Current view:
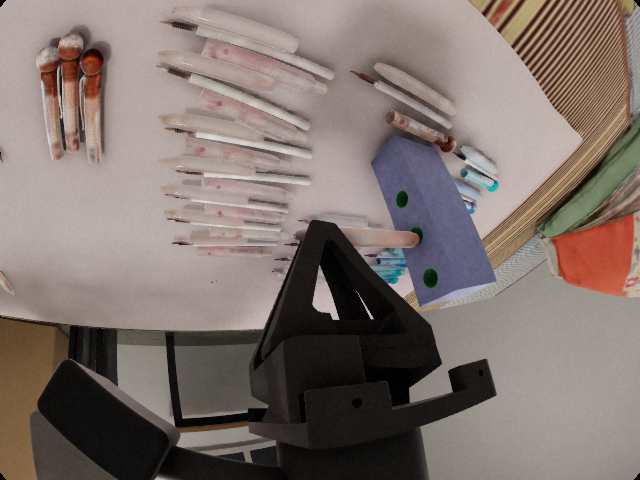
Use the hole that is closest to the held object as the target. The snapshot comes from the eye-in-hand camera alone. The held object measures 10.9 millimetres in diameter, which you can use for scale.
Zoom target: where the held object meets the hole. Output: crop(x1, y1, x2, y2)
crop(360, 210, 460, 310)
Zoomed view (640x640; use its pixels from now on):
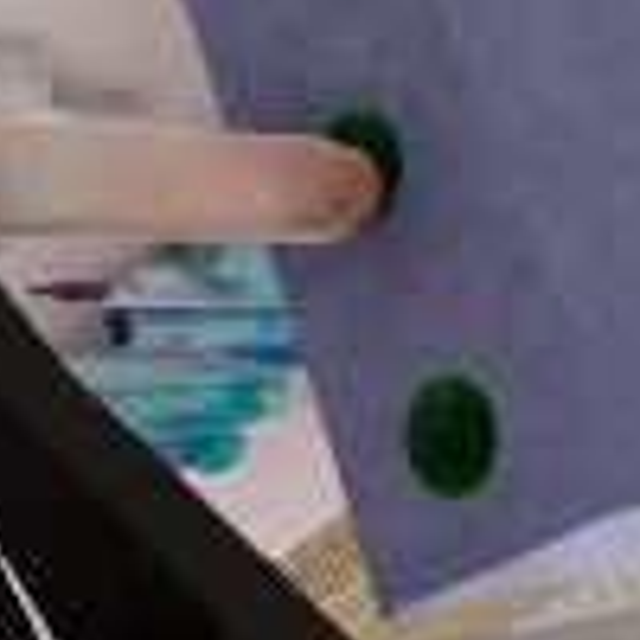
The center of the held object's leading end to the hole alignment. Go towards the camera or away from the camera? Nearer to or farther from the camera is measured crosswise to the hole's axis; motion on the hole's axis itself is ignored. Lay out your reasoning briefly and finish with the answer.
Leading end at [351, 191], hole at [358, 169]
Gap along the axis ≈ 2.7 mm
Pushed straight in, it lands at [368, 192]
Its miss has a component of 10.2 px towards the camera
Scale that way ≈ 6.65 px/mm
Offset = 10.2 / 6.65 = 1.5 mm
=> away
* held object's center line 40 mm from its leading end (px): [49, 179]
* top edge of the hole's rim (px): [360, 110]
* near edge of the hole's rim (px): [401, 170]
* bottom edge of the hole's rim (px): [356, 227]
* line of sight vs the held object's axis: 45°
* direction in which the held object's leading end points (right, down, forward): [0.90, 0.03, 0.43]
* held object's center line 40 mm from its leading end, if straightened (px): [55, 181]
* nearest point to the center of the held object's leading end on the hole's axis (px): [341, 168]
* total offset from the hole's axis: 2.9 mm
